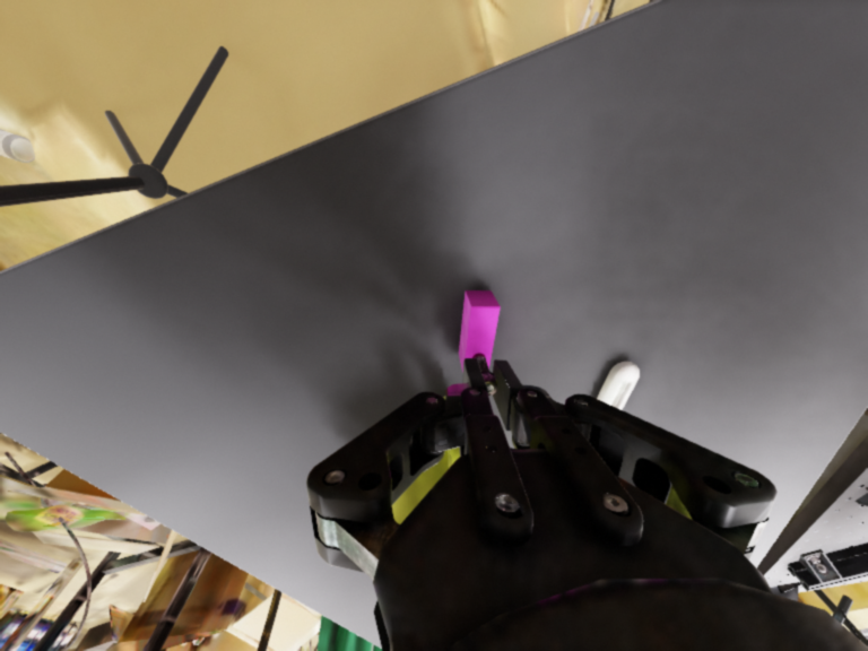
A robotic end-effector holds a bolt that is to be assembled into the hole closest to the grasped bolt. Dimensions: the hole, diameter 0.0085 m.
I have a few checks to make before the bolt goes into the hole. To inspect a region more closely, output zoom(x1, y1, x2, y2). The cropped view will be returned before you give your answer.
zoom(420, 290, 540, 410)
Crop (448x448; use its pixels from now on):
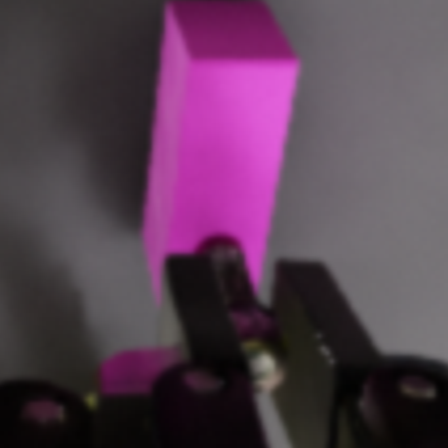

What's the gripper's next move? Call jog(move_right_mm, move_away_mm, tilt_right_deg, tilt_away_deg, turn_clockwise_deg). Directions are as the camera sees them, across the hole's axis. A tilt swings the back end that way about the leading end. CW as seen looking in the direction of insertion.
jog(-0.1, -0.1, 2, -1, 0)
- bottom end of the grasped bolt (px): (221, 263)
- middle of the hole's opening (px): (218, 254)
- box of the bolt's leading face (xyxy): [197, 244, 245, 281]
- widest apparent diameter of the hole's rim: 52 px
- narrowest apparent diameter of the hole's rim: 40 px
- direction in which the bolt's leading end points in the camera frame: [-0.04, -0.53, 0.85]
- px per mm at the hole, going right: 6.0
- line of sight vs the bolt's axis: 41°
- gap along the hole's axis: 2.2 mm
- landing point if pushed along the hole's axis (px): (219, 255)
